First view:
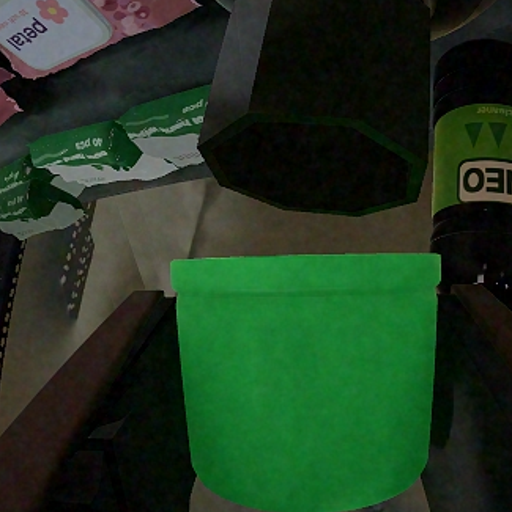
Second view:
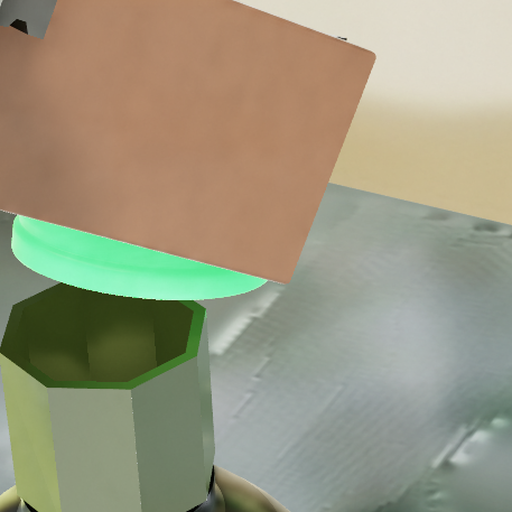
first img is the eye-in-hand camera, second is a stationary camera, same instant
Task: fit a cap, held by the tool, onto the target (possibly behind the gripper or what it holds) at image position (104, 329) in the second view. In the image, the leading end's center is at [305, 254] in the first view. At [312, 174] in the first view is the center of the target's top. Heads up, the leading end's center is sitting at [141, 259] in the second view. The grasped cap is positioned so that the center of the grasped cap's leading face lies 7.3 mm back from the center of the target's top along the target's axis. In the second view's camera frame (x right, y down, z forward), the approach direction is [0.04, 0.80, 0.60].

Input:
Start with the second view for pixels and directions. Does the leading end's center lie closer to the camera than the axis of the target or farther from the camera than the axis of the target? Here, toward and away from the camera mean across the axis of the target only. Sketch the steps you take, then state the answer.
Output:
The second view: leading end at [141, 259], target at [104, 329]
The first view: leading end at [305, 254], target at [312, 174]
Let g be the gap along the axis, d the offset away from the second view's camera, and s the offset to the right in the second view
s ≈ 5.0 mm
In the second view it looks 7.7 mm out along the axis: 0.83 g + 0.56 d - 0.01 s = 7.7
In the first view it looks 0.4 mm across the axis (right is positive): 0.89 d - 0.45 s = 0.4
Solving: g = 7.3 mm, d = 3.0 mm
=> Farther

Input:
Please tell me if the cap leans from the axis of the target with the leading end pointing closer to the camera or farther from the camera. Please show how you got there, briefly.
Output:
If it were straight, the cap would be seen about 57° from end-on
It's seen about 73° from end-on
Its back end leans 73 - 57 = 16° farther from the camera, so its leading end points closer to the camera
=> Closer

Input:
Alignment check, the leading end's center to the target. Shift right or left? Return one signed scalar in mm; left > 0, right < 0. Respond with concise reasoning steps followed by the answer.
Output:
Leading end at [141, 259], target at [104, 329]
Gap along the axis ≈ 7.3 mm
Pushed straight on, it lands at [145, 311]
Its miss has a component of 42.6 px right
Scale that way ≈ 8.53 px/mm
Offset = 42.6 / 8.53 = 5.0 mm
=> 5.0

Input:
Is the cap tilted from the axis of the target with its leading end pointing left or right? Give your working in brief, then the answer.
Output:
Leading end at [141, 259]
10 mm back along its center line: [150, 175]
If it were straight, that would be at [136, 185]
The difference has a component of 15.3 px right
At about 8.77 px/mm, that's 15.3 / 8.77 = 1.7 mm
Its back end leans asin(1.7 / 10) = 10° that way, so its leading end points left
=> Left
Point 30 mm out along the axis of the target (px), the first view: [274, 462]
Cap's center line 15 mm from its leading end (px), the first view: [308, 383]
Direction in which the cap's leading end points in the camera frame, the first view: [-0.03, -0.99, -0.16]
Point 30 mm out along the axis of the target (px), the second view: [84, 102]
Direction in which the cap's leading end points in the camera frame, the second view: [-0.11, 0.93, 0.35]
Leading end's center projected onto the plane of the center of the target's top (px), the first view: [313, 195]
